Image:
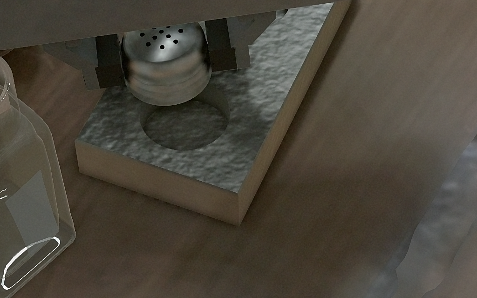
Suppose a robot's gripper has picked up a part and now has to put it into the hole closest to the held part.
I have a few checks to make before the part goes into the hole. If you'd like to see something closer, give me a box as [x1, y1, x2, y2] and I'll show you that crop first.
[50, 0, 300, 250]
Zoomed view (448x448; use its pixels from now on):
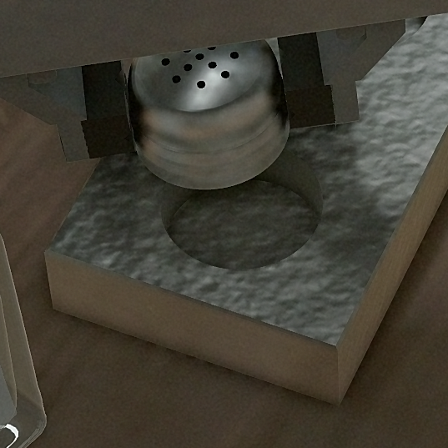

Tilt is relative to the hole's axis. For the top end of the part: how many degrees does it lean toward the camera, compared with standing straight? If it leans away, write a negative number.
-2°

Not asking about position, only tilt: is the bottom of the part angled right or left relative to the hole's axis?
Right

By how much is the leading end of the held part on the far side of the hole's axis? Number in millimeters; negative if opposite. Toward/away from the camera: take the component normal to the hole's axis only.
18

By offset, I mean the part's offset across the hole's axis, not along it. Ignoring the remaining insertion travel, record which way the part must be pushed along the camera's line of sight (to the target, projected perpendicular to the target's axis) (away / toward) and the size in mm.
Toward, 18 mm

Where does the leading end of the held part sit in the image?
[211, 129]

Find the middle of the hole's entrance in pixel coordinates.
[241, 203]

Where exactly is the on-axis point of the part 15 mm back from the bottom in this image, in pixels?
[203, 81]

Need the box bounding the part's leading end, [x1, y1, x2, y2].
[134, 70, 289, 189]

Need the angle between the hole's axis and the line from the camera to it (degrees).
37

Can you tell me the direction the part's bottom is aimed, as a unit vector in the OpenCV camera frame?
[0.08, 0.62, 0.78]

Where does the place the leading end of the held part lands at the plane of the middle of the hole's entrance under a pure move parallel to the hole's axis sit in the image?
[212, 136]
